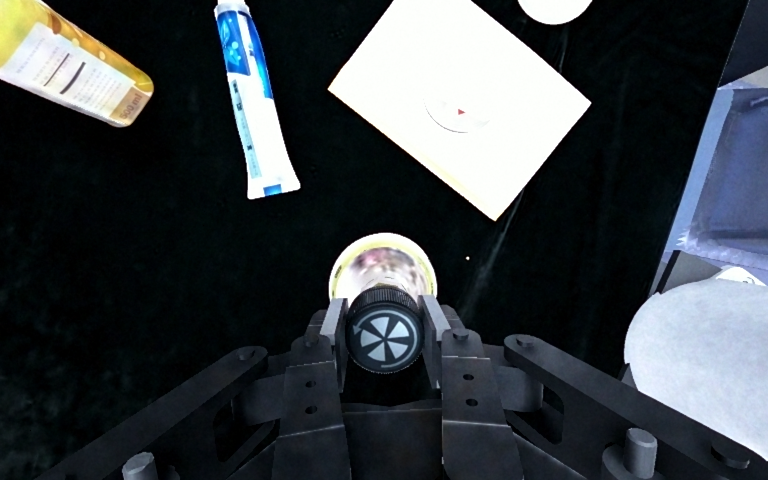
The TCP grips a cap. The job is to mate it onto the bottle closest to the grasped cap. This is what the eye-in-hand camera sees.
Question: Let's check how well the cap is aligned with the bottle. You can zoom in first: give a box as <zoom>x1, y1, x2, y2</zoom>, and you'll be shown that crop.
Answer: <zoom>340, 240, 460, 360</zoom>
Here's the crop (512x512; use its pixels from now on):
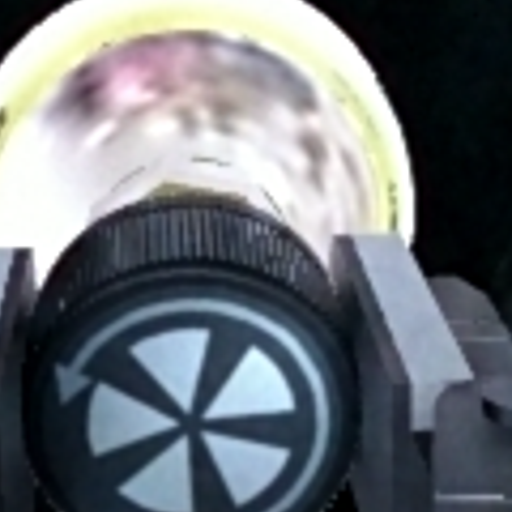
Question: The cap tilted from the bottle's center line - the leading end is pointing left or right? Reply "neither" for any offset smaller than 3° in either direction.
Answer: neither
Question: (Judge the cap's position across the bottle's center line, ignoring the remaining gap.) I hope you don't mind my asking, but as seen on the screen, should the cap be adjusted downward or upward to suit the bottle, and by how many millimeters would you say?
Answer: Upward, 3 mm
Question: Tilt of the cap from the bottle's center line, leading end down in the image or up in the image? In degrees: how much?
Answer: up, 14°
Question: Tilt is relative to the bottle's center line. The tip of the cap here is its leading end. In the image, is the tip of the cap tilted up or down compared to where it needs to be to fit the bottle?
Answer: up
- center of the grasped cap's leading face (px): (187, 340)
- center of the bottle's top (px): (188, 285)
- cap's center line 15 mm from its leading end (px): (191, 417)
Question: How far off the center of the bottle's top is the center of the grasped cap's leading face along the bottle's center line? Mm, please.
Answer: Can't tell exactly when looking along the axis: probably 0 to 16 mm. A look from the side would settle it.
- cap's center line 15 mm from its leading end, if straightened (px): (189, 378)
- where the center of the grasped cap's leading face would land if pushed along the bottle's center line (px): (186, 315)
